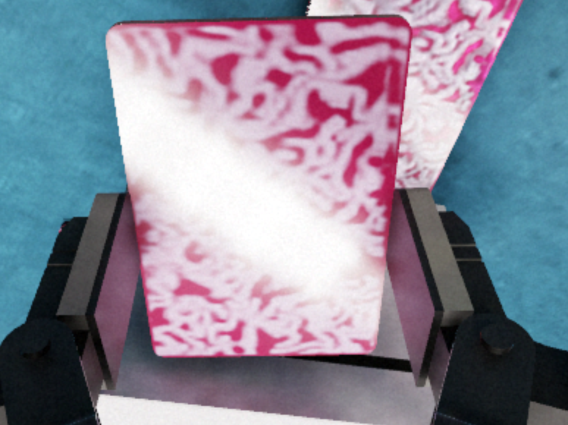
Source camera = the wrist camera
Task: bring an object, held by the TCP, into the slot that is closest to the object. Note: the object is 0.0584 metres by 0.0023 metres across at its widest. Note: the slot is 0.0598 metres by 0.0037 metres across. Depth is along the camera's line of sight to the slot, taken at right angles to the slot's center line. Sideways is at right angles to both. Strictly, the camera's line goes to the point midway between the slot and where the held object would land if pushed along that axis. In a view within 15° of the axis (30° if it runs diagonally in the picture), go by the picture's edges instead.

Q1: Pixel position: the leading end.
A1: [264, 352]
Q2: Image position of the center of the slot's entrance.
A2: [338, 357]
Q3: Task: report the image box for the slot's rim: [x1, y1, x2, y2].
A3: [235, 339, 439, 375]
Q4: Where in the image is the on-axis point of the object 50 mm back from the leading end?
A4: [261, 192]
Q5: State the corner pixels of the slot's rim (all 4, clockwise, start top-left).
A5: [236, 339], [437, 364], [439, 375], [235, 350]
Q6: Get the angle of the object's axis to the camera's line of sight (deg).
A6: 44 degrees
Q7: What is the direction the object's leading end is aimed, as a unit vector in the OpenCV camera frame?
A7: [0.03, 0.84, 0.54]
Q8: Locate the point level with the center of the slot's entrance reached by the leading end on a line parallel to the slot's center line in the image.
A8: [258, 370]
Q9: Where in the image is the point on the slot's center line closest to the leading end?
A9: [346, 340]
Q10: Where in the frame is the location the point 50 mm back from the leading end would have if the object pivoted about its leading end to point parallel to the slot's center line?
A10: [306, 216]
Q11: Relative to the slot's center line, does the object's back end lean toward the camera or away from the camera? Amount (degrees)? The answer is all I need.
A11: Away, 5 degrees
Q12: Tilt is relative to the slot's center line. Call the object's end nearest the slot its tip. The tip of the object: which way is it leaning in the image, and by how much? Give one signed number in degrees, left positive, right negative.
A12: -14°
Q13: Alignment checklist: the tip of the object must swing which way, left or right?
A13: left
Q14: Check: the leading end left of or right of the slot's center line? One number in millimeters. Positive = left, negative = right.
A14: +19.4
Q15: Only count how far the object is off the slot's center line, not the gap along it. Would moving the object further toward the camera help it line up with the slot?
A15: No
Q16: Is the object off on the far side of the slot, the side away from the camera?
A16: No
